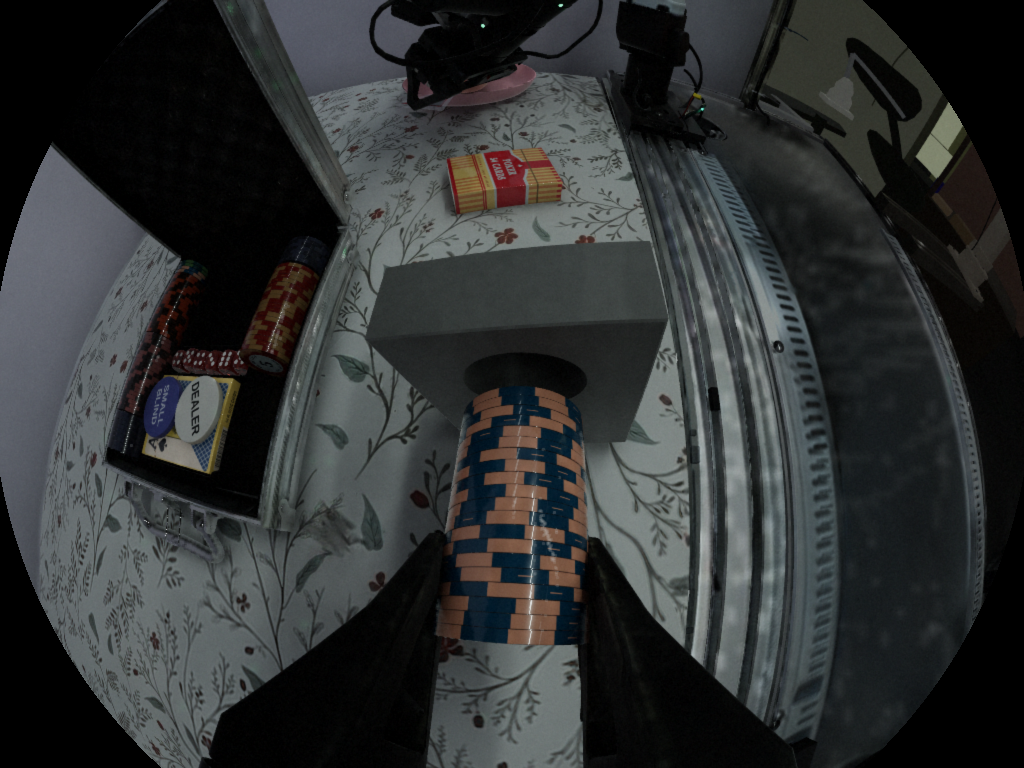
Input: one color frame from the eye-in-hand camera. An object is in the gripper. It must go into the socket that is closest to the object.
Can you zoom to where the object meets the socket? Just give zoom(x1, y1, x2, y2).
zoom(200, 278, 690, 768)
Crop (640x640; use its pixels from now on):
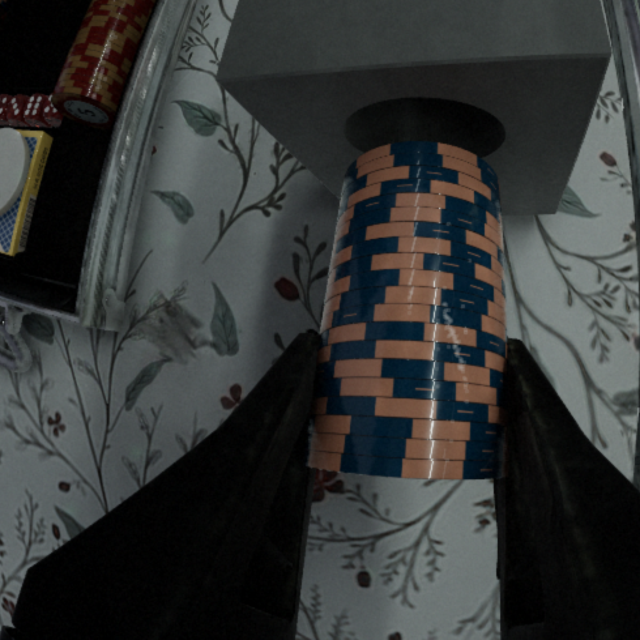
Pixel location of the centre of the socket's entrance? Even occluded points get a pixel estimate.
(424, 137)
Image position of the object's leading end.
(421, 190)
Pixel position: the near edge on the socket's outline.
(425, 97)
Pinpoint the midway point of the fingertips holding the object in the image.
(412, 361)
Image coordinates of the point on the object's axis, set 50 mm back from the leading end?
(410, 390)
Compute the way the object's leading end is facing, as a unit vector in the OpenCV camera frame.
[0.06, -0.76, 0.65]
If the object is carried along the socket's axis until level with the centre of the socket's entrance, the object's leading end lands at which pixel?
(423, 145)
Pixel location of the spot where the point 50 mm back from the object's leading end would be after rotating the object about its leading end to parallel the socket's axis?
(412, 391)
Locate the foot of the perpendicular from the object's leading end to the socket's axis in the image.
(422, 183)
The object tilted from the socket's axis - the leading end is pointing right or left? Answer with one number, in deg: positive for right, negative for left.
0
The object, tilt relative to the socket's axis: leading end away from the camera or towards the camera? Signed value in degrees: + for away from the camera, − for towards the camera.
16
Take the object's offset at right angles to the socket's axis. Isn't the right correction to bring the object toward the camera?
Yes
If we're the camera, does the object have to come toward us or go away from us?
toward us
